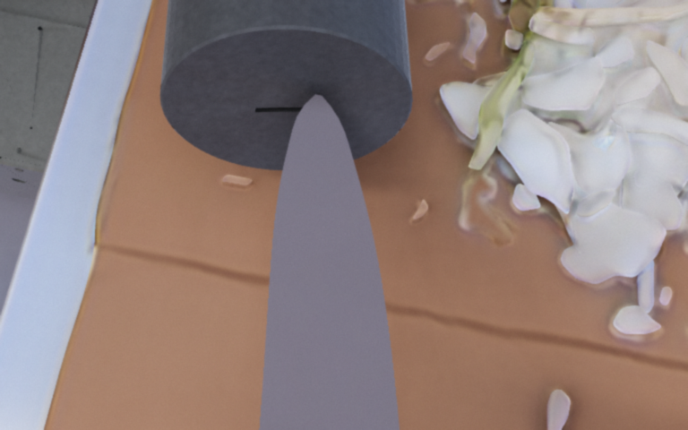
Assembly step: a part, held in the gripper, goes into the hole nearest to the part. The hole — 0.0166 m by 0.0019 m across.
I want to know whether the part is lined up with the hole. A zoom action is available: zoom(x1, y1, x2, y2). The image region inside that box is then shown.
zoom(160, 0, 470, 310)
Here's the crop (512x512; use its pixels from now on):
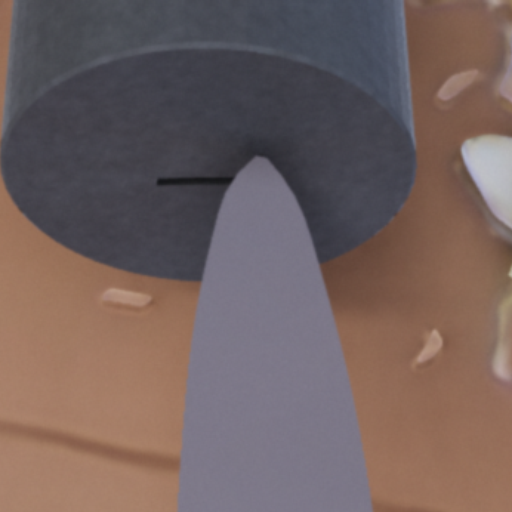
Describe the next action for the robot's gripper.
Tilt the part's tail end 21° to the far side, pivoting on its leading end. Shift the part 7.5 mm left and 6.6 mm to the far side. Then slide it straight in.
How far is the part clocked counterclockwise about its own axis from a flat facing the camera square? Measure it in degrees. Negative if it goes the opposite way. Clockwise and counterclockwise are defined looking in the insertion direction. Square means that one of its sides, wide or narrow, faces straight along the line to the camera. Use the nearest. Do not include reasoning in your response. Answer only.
-2
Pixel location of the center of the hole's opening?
x=210, y=181
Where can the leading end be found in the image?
x=259, y=158
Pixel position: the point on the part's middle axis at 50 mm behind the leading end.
x=266, y=390
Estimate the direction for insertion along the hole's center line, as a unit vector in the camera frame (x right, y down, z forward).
[-0.03, -0.89, 0.45]
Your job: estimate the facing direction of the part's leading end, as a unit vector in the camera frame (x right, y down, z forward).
[-0.04, -0.67, 0.74]
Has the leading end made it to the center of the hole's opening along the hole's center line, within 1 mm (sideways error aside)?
yes
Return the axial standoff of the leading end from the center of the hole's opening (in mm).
0.5 mm
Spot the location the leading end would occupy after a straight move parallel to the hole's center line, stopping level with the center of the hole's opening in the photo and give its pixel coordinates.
x=259, y=156
